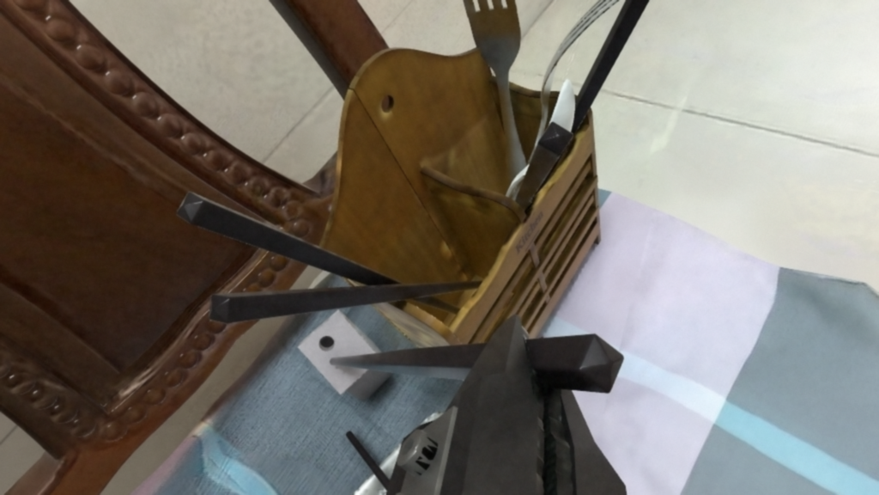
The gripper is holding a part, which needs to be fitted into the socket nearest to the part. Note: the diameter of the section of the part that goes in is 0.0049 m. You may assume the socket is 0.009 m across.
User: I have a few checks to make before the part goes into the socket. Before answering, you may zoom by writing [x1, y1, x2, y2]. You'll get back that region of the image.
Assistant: [270, 320, 370, 420]
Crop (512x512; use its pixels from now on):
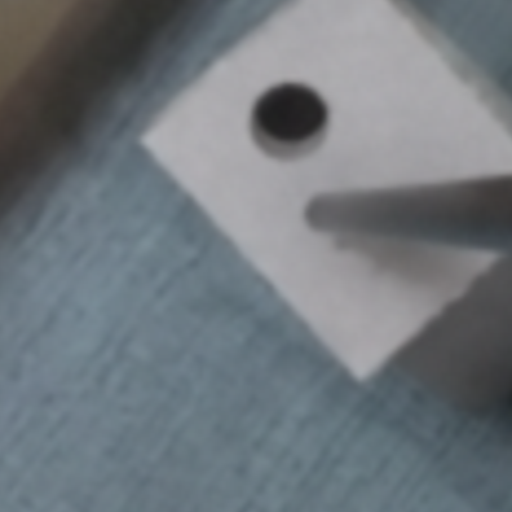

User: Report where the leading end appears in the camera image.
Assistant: (322, 212)

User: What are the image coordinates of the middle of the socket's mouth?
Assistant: (289, 122)

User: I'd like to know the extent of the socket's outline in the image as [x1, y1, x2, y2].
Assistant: [249, 83, 329, 161]

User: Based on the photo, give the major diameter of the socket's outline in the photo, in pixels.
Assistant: 81 px

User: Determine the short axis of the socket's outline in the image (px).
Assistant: 76 px

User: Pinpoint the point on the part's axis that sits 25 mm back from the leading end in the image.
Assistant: (362, 212)

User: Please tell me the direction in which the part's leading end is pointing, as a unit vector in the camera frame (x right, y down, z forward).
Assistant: [-0.37, 0.21, 0.91]

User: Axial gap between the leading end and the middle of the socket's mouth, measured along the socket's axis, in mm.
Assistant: Hard to tell from nearly end-on: about 0 to 9 mm. A side view would help.

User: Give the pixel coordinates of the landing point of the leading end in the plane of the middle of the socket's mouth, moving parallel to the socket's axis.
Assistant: (322, 208)

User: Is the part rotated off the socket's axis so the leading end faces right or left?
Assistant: Left

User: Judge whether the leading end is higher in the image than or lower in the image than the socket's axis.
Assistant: Lower

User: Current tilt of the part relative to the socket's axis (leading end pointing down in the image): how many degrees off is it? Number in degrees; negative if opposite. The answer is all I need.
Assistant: 7

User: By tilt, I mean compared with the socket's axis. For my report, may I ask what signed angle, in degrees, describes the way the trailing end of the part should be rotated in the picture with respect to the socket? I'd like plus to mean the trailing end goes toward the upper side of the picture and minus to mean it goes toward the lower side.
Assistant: -7°

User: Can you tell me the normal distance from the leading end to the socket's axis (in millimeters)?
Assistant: 10.9 mm
